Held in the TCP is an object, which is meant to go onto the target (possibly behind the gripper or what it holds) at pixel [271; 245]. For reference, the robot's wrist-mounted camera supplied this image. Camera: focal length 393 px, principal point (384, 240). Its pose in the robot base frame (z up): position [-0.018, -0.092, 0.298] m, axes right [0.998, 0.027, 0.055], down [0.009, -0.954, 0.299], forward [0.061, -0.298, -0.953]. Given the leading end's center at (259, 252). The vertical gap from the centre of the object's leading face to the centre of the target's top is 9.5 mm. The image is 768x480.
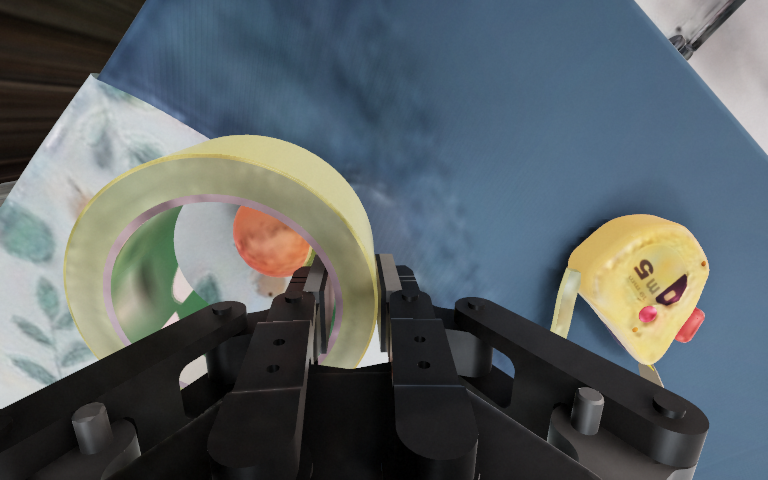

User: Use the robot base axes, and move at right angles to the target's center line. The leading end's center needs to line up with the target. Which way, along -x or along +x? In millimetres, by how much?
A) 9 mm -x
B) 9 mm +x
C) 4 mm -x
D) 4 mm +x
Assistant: D

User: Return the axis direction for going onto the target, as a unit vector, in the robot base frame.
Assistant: [0.00, 0.00, -1.00]

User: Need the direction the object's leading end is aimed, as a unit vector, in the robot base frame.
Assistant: [0.00, 0.07, -1.00]

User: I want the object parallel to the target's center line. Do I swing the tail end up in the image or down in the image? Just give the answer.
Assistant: Up

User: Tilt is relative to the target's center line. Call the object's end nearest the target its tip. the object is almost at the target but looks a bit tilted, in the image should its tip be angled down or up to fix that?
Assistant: its tip should be angled down.

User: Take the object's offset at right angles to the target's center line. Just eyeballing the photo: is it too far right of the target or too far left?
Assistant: It's too far left.

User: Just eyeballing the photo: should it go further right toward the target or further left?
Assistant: It should go further right.

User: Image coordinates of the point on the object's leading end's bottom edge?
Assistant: (270, 347)

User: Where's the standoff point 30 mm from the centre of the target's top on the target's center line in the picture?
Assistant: (255, 268)

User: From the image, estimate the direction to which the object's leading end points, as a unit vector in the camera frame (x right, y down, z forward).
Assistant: [-0.06, -0.37, 0.93]

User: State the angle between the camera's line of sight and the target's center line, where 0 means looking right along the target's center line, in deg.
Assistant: 22

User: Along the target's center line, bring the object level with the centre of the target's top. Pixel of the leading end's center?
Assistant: (264, 245)
